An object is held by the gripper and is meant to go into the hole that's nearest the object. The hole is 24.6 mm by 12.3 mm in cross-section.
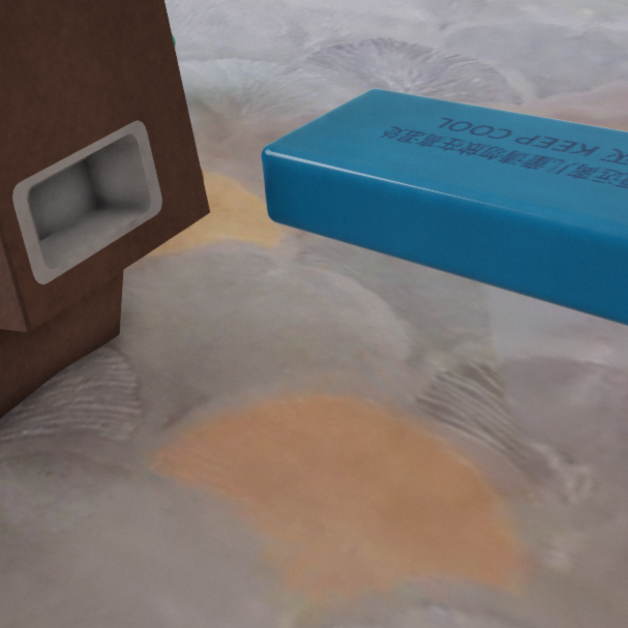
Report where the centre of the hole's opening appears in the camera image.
(92,199)
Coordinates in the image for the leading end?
(318,152)
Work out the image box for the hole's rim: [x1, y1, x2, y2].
[24, 130, 153, 273]
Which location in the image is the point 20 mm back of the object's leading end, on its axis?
(447,181)
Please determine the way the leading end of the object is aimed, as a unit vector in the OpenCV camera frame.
[-0.64, -0.28, 0.71]
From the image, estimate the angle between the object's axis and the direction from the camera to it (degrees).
51.8
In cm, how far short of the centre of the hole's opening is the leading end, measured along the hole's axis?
3.1 cm
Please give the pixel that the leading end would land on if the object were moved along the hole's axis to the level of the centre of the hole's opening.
(138,155)
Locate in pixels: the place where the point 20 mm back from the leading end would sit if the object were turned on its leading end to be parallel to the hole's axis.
(461,149)
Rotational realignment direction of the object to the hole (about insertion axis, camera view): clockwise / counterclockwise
clockwise
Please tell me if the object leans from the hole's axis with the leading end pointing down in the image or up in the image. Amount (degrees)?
11.1° up
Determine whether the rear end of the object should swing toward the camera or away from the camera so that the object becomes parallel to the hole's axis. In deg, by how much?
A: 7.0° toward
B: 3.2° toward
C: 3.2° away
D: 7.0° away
D
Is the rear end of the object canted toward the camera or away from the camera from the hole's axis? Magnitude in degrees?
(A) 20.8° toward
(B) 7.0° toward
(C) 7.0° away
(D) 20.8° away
B
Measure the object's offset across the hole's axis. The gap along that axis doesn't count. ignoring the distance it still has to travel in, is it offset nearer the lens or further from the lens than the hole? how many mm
further from the lens, 10 mm
